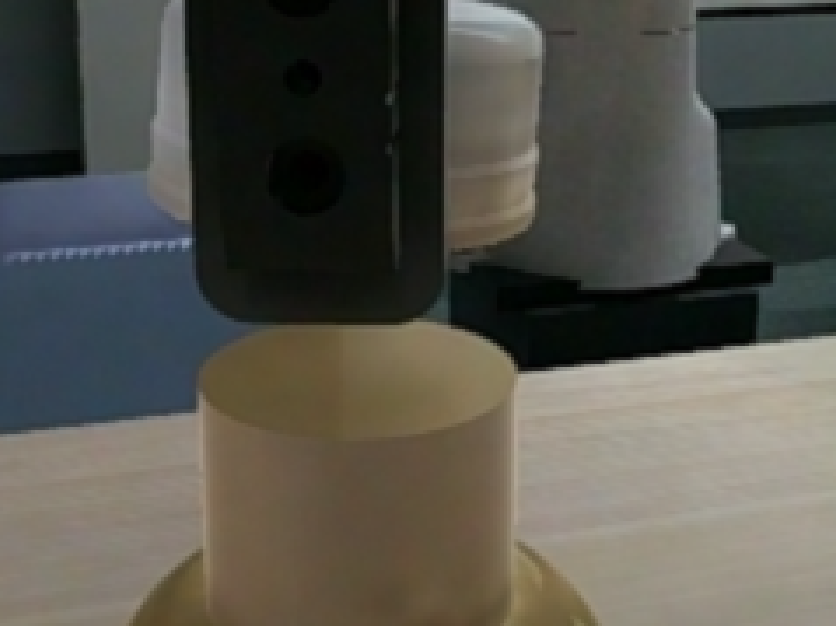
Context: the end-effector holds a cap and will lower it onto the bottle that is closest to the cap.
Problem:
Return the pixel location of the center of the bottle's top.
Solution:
(358, 370)
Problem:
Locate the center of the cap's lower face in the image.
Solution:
(341, 197)
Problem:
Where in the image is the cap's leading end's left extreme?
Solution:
(148, 184)
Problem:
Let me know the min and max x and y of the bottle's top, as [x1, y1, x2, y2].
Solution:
[197, 316, 517, 439]
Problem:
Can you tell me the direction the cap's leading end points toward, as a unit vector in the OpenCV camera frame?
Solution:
[-0.08, 0.98, 0.18]
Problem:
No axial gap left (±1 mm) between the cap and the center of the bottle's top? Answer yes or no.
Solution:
No
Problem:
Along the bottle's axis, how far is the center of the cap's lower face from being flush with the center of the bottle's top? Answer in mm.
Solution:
20 mm
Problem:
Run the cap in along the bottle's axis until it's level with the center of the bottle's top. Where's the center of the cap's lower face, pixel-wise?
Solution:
(344, 374)
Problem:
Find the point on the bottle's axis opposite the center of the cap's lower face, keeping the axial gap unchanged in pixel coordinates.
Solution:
(355, 195)
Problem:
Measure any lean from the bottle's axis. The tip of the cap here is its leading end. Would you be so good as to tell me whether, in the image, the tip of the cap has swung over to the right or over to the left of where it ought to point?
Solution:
It has swung 5.1° over to the left.
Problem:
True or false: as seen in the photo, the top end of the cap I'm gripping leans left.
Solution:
False
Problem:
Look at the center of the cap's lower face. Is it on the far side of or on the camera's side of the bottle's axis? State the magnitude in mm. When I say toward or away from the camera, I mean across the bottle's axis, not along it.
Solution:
Camera's side, 1 mm
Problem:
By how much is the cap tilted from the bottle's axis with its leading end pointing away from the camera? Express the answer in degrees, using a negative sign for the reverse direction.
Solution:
-0.3
